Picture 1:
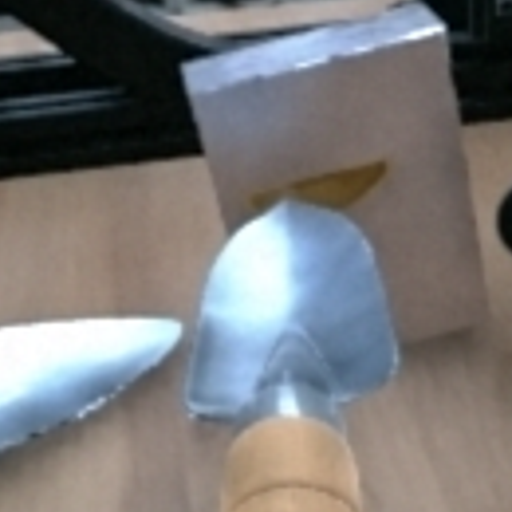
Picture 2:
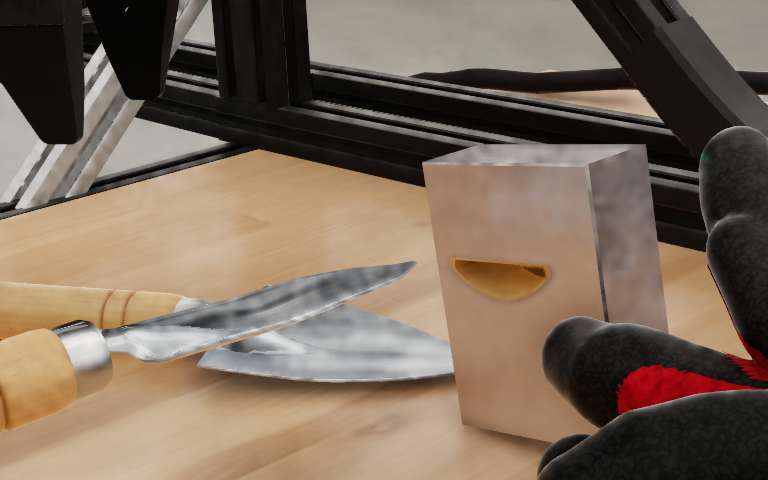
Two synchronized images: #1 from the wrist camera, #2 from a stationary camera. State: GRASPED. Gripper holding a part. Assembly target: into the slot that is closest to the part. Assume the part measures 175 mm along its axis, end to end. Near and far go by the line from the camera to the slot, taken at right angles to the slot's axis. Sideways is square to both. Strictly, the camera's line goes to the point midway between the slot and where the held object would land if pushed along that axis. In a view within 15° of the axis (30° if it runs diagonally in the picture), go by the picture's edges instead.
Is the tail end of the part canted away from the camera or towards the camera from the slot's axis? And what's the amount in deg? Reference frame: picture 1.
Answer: Away, 1°
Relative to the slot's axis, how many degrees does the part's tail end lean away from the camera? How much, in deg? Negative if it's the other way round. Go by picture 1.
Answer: 1
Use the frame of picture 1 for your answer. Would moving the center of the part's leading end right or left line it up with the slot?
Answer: Right
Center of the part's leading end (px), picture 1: (287, 200)
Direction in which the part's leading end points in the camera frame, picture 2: [0.81, -0.28, 0.52]
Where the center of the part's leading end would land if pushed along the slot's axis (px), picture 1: (274, 167)
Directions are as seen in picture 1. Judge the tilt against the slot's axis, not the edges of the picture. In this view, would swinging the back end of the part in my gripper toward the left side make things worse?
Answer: Yes
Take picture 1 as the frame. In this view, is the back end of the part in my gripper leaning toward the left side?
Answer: Yes
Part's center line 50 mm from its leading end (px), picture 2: (223, 331)
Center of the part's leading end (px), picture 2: (415, 262)
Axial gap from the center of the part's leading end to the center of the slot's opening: 18 mm
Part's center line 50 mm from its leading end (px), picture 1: (291, 343)
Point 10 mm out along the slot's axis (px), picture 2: (470, 292)
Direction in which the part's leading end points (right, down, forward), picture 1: [0.00, -0.51, 0.86]
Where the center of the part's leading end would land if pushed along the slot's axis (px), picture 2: (470, 242)
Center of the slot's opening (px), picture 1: (322, 196)
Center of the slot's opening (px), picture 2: (500, 280)
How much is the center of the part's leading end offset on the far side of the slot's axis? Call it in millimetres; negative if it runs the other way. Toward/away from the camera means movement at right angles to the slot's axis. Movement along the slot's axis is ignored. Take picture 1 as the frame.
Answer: -10
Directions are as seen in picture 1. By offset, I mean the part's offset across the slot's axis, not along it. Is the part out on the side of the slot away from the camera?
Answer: No
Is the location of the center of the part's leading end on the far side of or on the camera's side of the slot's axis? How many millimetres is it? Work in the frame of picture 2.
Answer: Far side, 5 mm
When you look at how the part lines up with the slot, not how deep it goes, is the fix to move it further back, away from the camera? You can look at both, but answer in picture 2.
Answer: No
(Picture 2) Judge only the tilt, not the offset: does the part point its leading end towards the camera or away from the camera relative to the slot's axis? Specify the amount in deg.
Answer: Towards, 8°
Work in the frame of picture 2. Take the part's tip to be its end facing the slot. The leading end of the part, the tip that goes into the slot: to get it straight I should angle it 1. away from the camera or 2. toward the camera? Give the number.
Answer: 1
